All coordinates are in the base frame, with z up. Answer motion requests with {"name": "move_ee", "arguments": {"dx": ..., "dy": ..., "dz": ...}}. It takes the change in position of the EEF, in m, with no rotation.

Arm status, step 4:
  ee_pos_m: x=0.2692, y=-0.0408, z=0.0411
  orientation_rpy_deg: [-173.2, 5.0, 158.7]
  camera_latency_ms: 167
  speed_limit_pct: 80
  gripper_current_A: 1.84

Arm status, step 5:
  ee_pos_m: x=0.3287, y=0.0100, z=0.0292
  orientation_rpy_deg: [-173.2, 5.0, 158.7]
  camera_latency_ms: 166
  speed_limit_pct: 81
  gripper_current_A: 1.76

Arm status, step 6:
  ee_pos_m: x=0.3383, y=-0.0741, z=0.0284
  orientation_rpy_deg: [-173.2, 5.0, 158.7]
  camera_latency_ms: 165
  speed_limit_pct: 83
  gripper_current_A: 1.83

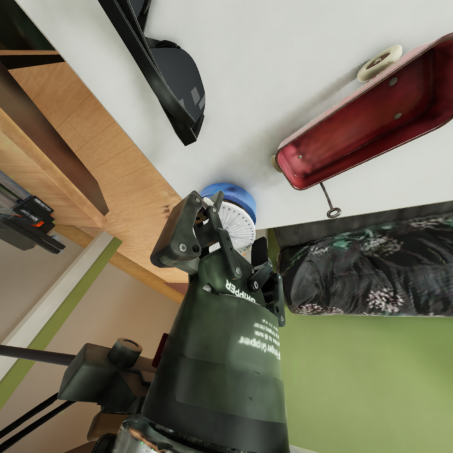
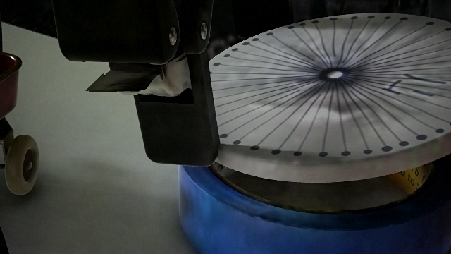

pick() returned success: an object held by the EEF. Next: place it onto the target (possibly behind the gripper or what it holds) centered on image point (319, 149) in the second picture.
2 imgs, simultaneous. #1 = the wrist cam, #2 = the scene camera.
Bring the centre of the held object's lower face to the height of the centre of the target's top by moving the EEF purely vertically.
{"name": "move_ee", "arguments": {"dx": 0.0000, "dy": 0.0000, "dz": -0.0197}}

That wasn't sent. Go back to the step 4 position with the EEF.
{"name": "move_ee", "arguments": {"dx": -0.0691, "dy": 0.0333, "dz": 0.0127}}
